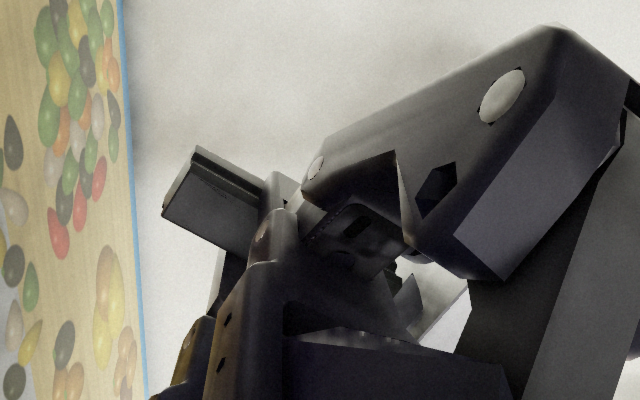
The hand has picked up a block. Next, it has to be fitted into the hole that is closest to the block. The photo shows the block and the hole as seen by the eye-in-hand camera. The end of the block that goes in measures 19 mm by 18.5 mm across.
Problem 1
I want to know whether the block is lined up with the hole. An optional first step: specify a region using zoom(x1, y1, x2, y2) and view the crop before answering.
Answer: zoom(130, 20, 510, 400)
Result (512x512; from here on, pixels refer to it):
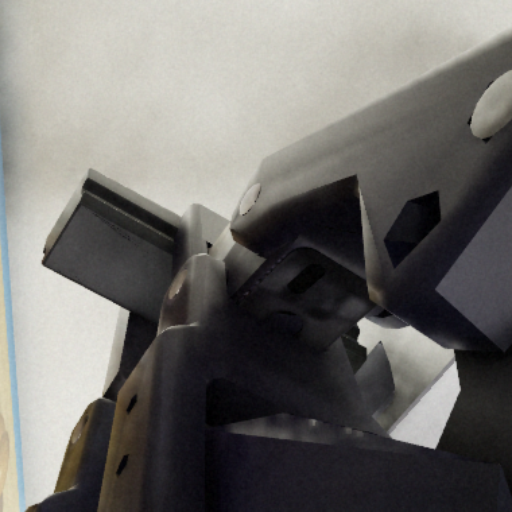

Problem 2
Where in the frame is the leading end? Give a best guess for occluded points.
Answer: (337, 361)

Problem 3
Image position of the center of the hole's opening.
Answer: (358, 401)

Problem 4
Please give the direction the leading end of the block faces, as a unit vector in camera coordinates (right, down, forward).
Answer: [0.82, 0.46, 0.35]

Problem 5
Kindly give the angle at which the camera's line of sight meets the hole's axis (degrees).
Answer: 65°

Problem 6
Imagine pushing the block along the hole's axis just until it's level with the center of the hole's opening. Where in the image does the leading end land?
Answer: (351, 370)

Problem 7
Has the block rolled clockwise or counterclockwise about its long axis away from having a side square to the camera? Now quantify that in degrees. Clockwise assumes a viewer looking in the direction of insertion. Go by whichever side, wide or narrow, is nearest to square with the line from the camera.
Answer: clockwise, 25°

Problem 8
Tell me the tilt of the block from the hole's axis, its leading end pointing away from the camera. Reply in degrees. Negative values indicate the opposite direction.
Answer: 8

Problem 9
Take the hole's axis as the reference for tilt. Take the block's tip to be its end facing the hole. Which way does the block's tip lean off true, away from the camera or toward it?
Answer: Away

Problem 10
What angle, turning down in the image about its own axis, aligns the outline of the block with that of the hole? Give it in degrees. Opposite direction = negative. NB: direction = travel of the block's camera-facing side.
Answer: 0

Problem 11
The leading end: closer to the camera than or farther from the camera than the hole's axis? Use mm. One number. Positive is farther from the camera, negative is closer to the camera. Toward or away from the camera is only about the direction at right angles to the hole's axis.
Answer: 10.8

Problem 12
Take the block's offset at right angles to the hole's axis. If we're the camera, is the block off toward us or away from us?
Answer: away from us

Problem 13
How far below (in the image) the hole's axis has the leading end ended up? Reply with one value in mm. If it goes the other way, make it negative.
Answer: -5.0

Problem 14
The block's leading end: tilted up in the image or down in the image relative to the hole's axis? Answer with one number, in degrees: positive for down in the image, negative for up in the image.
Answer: -4

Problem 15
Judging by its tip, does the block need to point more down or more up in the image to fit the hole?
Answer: down
